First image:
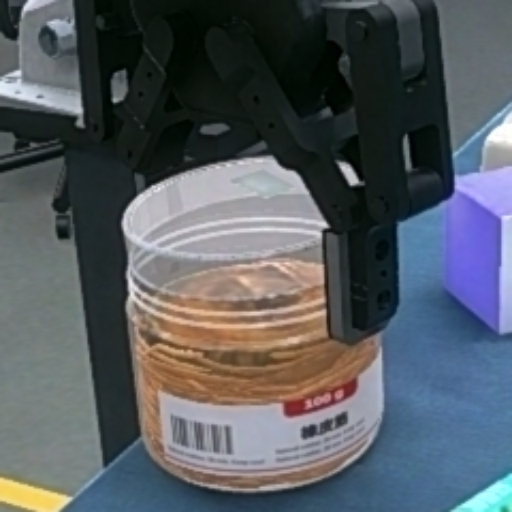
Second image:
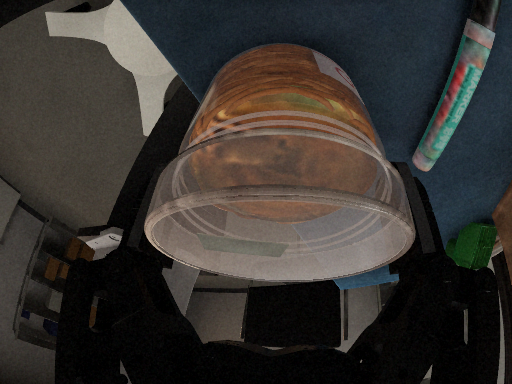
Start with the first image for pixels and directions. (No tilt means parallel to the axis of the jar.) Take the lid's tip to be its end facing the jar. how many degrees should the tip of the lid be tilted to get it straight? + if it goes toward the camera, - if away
+2°
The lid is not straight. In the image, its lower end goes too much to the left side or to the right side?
right
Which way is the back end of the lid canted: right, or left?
It's canted left.
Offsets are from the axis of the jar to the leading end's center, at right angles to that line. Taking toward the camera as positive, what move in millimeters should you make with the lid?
2 mm
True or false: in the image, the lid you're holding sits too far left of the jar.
False
